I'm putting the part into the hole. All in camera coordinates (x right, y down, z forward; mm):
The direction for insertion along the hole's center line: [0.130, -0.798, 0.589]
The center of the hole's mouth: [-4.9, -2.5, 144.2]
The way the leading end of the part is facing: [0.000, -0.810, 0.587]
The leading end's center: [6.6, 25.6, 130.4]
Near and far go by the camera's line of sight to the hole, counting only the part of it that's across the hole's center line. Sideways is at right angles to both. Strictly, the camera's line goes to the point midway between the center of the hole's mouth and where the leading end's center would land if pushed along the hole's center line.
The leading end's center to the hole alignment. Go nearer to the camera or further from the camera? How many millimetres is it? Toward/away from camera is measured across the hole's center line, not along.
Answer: 4.4 mm nearer
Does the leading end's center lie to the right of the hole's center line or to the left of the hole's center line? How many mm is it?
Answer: 15.7 mm right
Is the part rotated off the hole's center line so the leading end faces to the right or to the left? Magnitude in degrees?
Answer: 8 deg left
